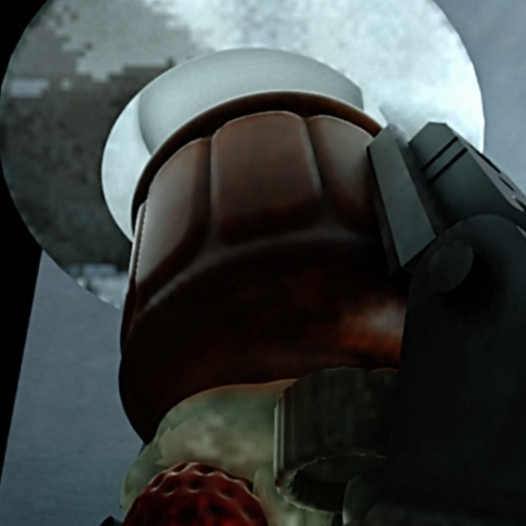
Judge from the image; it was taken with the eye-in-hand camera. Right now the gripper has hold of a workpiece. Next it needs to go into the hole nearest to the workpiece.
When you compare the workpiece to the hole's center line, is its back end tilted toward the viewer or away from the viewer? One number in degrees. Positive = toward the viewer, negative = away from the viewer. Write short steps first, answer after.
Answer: If it were straight, the workpiece would be seen about 38° from end-on
It's seen about 38° from end-on
Its back end leans 38 - 38 = 0°
Answer: 0
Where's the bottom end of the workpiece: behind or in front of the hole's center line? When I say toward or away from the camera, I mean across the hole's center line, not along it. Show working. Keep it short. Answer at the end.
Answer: Leading end at [277, 213], hole at [255, 188]
Gap along the axis ≈ 2.2 mm
Pushed straight in, it lands at [277, 208]
Its miss has a component of 20.8 px away from the viewer
Scale that way ≈ 3.48 px/mm
Offset = 20.8 / 3.48 = 6.0 mm
Answer: behind
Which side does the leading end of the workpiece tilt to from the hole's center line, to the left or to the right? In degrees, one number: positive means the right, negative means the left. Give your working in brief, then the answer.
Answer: Leading end at [277, 213]
50 mm back along its center line: [312, 443]
If it were straight, that would be at [299, 442]
The difference has a component of 13.8 px to the right
At about 7.46 px/mm, that's 13.8 / 7.46 = 1.8 mm
Its back end leans asin(1.8 / 50) = 2° that way, so its leading end points to the left
Answer: -2
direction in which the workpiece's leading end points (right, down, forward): [-0.13, -0.53, 0.84]
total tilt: 2 degrees
